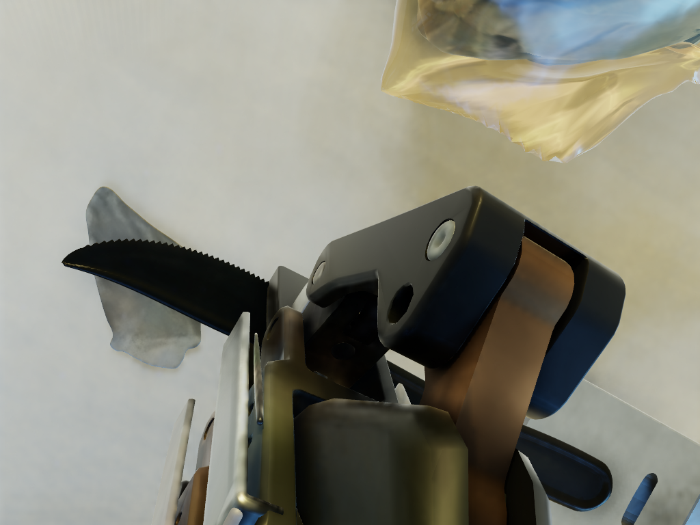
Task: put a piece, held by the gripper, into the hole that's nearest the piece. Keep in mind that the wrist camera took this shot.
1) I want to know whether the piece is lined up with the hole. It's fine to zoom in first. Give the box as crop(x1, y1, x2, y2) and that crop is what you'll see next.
crop(490, 355, 660, 525)
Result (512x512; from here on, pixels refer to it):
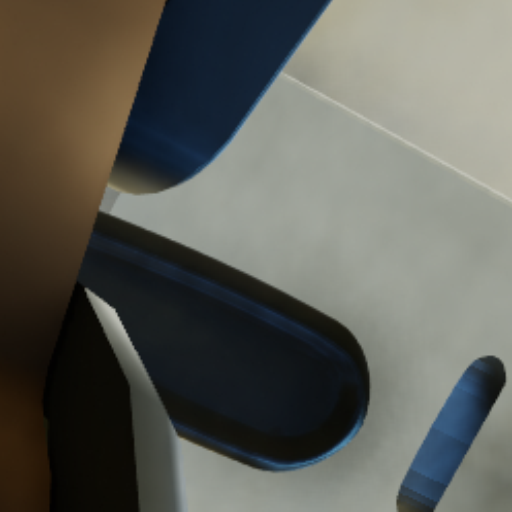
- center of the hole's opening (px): (448, 439)
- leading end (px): (355, 421)
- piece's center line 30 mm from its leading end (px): (154, 323)
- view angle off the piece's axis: 46°
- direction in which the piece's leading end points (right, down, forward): [0.85, 0.46, 0.25]
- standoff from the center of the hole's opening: 8.3 mm
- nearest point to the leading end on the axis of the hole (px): (395, 414)
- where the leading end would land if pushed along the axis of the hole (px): (407, 446)
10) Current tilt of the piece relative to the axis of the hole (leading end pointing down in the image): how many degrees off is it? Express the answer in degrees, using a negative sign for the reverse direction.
+1
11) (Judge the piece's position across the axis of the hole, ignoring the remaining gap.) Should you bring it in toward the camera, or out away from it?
In toward the camera
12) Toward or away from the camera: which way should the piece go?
Toward the camera
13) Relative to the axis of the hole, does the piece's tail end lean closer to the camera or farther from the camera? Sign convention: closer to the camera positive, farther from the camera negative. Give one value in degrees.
-1
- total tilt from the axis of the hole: 1°
